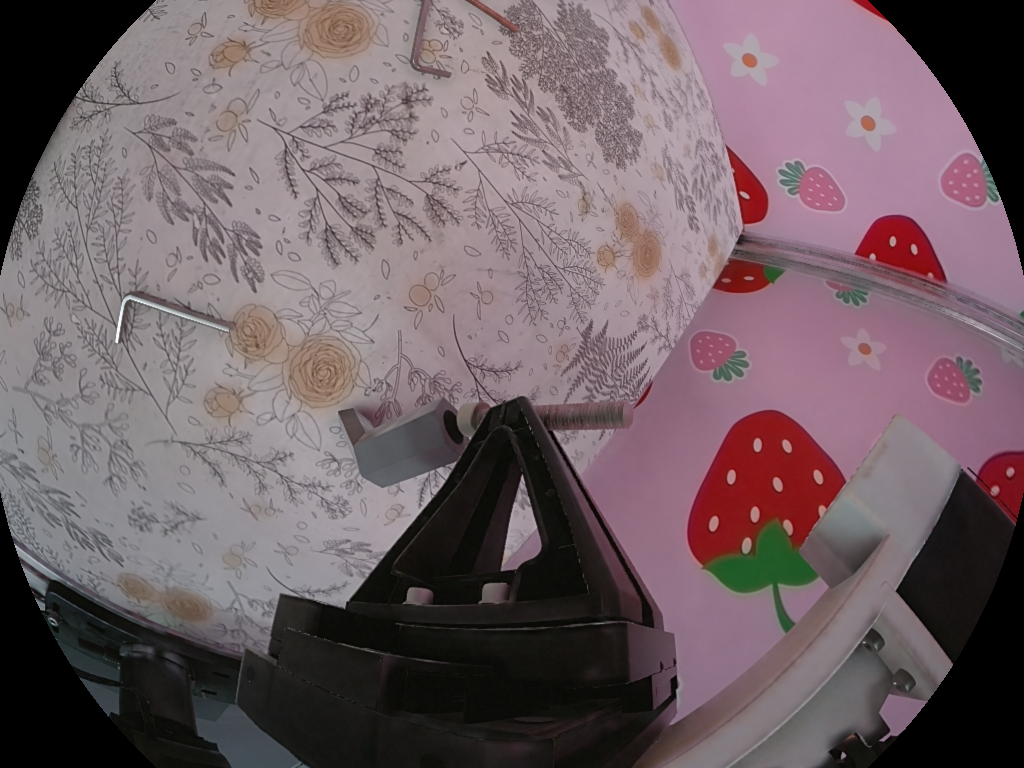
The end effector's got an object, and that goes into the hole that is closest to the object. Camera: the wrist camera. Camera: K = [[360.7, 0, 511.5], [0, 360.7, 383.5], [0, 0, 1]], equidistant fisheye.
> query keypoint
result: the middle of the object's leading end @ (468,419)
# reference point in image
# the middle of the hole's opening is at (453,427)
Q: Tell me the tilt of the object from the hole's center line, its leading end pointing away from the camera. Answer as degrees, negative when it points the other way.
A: 25
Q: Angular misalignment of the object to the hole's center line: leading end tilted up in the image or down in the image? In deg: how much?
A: 15° up
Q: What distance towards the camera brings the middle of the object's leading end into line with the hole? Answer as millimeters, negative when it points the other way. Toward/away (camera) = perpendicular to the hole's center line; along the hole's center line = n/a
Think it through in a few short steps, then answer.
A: Leading end at (468,419), hole at (453,427)
Gap along the axis ≈ 10.7 mm
Pushed straight in, it lands at (444,429)
Its miss has a component of 9.2 px towards the camera
Scale that way ≈ 1.06 px/mm
Offset = 9.2 / 1.06 = 8.7 mm
Answer: -8.7
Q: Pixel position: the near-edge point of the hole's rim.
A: (446,430)
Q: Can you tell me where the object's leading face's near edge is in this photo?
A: (455,422)
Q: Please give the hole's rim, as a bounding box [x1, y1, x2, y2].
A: [443, 409, 463, 444]
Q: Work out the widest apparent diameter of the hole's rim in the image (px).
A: 37
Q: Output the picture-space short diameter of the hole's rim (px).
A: 15
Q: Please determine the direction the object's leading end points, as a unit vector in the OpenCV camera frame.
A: [-0.79, 0.08, 0.60]
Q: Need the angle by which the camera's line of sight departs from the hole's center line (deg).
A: 66
